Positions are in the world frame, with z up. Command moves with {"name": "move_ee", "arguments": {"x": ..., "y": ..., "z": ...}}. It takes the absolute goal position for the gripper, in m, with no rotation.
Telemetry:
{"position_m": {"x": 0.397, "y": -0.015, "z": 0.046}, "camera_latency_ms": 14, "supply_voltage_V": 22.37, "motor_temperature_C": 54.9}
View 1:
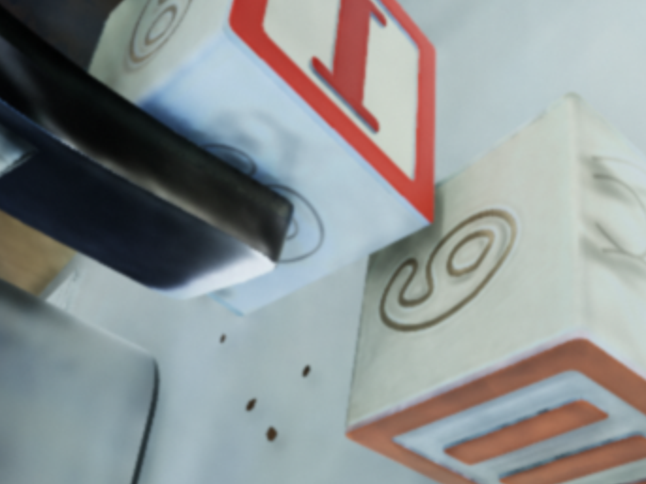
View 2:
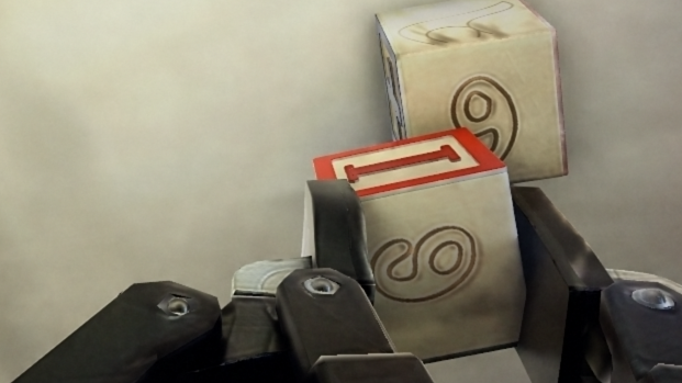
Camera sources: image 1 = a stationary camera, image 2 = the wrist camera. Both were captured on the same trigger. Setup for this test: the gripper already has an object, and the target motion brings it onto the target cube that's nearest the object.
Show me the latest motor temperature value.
54.9 C
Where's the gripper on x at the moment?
0.397
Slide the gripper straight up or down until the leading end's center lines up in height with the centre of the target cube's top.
{"name": "move_ee", "arguments": {"x": 0.397, "y": -0.015, "z": 0.040}}
